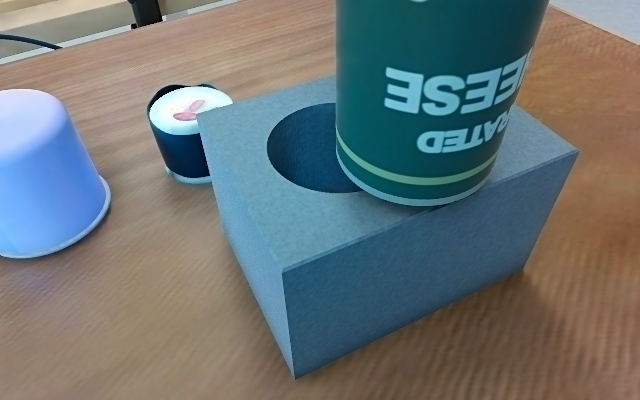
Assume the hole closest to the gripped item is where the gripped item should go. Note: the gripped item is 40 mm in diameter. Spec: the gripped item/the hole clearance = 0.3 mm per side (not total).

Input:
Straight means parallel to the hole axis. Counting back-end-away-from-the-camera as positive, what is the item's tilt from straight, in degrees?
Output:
-3 degrees
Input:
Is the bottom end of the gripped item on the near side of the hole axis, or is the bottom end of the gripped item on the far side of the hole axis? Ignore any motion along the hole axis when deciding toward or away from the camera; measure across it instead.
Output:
near side
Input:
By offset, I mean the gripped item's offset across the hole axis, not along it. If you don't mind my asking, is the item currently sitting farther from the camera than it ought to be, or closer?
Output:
closer
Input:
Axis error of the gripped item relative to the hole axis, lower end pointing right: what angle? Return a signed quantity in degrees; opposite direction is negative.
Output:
0
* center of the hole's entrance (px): (337, 143)
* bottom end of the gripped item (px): (413, 149)
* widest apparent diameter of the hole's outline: 143 px
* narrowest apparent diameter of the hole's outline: 90 px
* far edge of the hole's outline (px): (344, 102)
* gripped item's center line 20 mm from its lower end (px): (423, 83)
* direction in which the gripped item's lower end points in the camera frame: [0.03, 0.67, 0.75]
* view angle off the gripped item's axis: 48 degrees
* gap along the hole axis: 6.8 mm
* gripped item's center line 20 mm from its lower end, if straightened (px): (424, 81)
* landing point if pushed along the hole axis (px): (410, 169)
